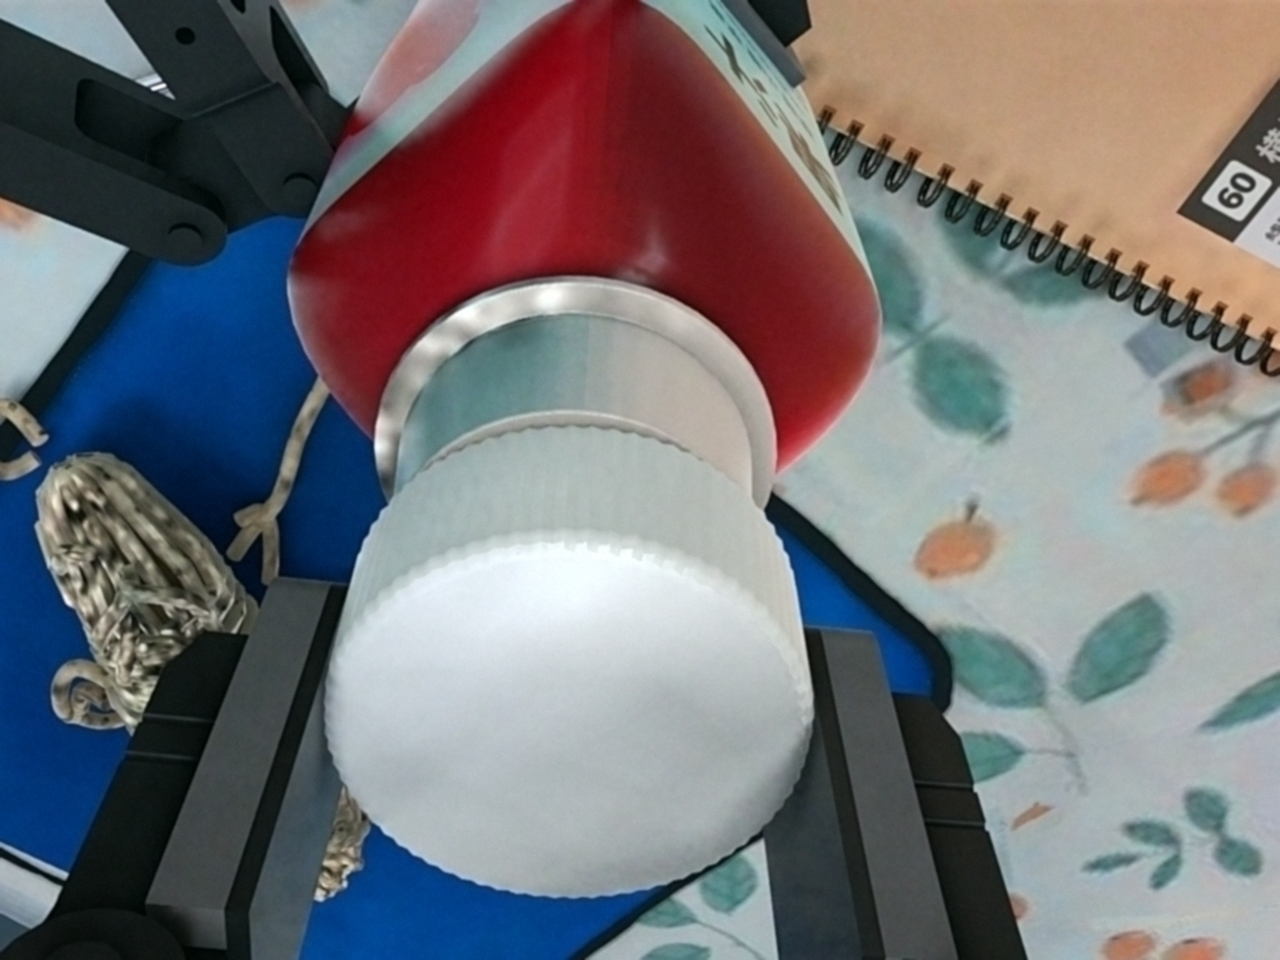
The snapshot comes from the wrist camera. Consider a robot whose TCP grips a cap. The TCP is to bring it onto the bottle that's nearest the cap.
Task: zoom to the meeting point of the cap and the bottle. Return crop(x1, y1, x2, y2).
crop(180, 200, 850, 870)
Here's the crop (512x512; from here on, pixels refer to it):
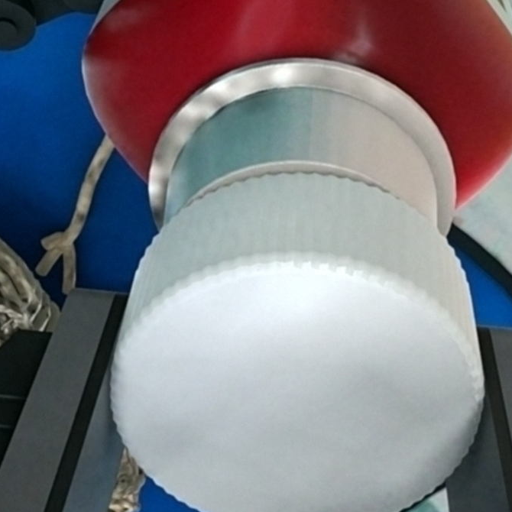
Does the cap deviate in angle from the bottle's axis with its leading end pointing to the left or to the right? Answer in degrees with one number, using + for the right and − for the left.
-1
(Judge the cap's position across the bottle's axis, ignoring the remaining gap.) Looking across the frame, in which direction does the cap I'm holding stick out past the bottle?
To the right.
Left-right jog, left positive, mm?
0.8 mm
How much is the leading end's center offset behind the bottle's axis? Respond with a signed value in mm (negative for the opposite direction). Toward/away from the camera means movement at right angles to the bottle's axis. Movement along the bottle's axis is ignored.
4.9
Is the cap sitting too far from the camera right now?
Yes
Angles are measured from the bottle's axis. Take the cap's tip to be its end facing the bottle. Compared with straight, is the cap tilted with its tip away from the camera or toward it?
It's tilted with its tip away from the camera.
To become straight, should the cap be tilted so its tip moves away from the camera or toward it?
It should be tilted so its tip moves toward the camera.
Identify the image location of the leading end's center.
[302, 316]
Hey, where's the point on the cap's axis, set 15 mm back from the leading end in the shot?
[297, 403]
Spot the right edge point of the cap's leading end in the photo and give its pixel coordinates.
[469, 326]
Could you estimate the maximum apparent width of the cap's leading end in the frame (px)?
339 px
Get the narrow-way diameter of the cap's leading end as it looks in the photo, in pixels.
266 px
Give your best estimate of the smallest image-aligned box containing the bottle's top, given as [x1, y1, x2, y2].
[159, 160, 435, 378]
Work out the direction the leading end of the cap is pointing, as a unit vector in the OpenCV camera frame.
[-0.01, -0.54, 0.84]
